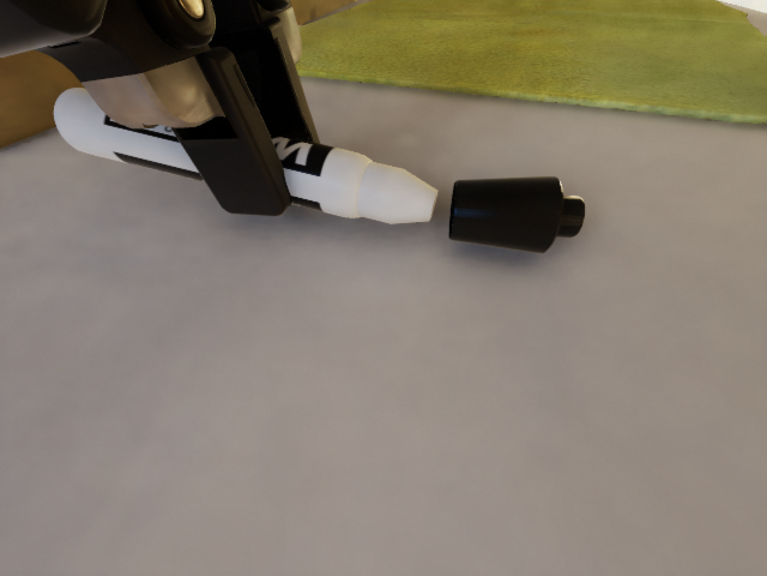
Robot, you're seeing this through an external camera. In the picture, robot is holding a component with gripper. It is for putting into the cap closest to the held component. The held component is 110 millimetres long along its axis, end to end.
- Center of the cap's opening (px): [453, 210]
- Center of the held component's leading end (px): [433, 206]
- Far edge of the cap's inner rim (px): [451, 210]
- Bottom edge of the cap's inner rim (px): [450, 239]
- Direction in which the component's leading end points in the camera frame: [0.95, 0.27, -0.14]
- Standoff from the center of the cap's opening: 5 mm
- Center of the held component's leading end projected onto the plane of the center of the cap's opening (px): [453, 207]
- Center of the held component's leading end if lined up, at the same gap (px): [433, 209]
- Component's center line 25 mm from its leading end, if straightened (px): [340, 200]

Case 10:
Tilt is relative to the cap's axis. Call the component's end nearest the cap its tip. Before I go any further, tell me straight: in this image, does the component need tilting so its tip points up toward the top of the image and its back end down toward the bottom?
Yes

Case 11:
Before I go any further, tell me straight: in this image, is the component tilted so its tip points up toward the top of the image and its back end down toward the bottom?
No

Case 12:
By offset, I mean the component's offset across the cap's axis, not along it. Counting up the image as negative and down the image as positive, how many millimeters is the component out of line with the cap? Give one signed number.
-1 mm

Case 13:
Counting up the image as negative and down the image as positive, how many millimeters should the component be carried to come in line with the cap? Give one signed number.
+1 mm

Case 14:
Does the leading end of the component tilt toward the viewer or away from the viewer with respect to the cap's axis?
Toward
